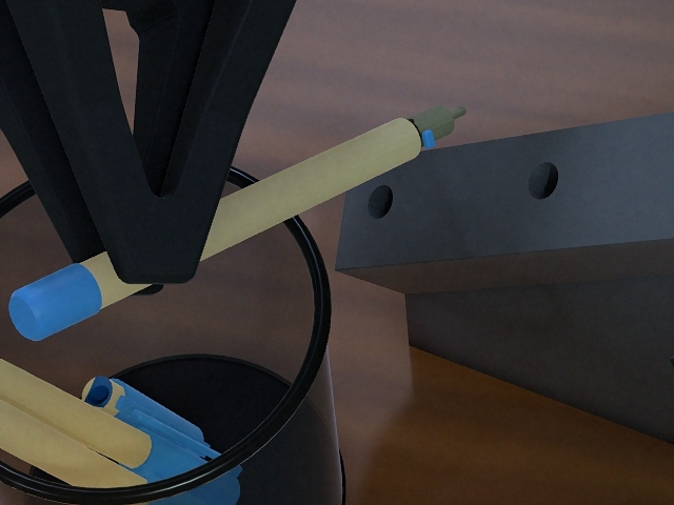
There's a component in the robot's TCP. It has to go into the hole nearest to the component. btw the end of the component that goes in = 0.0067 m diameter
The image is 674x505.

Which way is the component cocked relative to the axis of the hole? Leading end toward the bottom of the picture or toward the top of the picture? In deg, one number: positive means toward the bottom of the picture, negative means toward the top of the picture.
-33
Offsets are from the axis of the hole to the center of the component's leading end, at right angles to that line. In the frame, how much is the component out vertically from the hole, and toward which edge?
7.4 mm, toward the top edge
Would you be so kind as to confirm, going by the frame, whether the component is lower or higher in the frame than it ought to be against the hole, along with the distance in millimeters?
Higher, 7.4 mm
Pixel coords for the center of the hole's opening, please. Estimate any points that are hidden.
(543, 180)
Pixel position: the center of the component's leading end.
(465, 109)
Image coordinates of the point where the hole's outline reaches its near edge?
(556, 186)
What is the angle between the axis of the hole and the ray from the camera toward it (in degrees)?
45
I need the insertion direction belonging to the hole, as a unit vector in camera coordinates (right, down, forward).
[0.72, 0.25, 0.64]
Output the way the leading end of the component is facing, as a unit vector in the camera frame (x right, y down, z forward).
[0.70, -0.36, 0.62]
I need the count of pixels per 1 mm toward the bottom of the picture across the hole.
4.5
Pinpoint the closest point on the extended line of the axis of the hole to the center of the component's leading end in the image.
(457, 144)
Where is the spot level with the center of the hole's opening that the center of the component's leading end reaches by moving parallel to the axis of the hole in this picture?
(550, 147)
